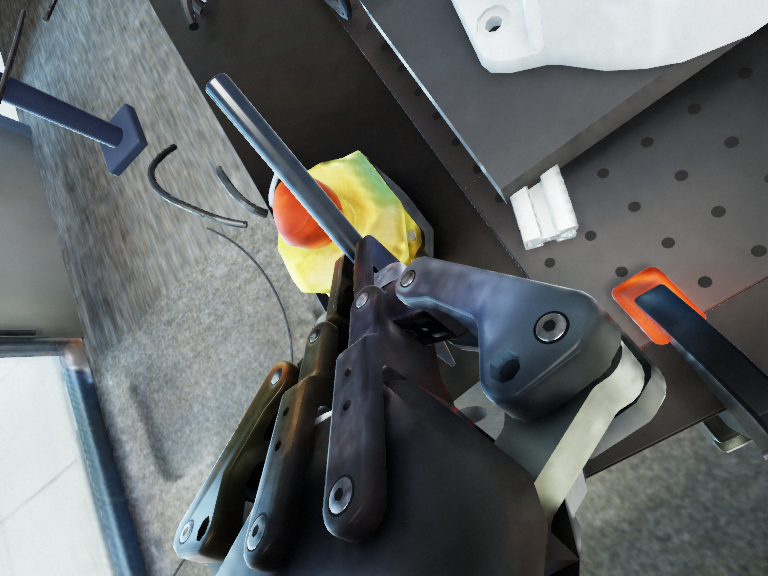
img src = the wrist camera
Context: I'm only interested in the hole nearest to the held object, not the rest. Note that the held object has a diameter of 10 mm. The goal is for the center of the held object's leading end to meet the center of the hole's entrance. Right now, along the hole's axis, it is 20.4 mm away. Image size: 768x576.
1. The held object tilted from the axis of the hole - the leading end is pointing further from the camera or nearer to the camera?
further

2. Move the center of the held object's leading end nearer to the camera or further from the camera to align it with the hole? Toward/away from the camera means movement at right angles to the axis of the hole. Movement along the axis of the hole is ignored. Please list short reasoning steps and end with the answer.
Leading end at (453,365), hole at (469,415)
Gap along the axis ≈ 20.4 mm
Pushed straight in, it lands at (466,409)
Its miss has a component of 6.0 px further from the camera
Scale that way ≈ 1.07 px/mm
Offset = 6.0 / 1.07 = 5.6 mm
Final answer: nearer

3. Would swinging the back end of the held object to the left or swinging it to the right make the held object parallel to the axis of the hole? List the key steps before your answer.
Leading end at (453,365)
50 mm back along its center line: (378,275)
If it were straight, that would be at (423,251)
The difference has a component of 48.3 px to the left
At about 2.44 px/mm, that's 48.3 / 2.44 = 19.8 mm
Its back end leans asin(19.8 / 50) = 23° that way, so its leading end points to the right
Final answer: right

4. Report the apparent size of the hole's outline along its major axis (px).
37

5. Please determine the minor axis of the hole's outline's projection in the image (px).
17

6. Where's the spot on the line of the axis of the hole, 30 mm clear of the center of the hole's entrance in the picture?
(450,347)
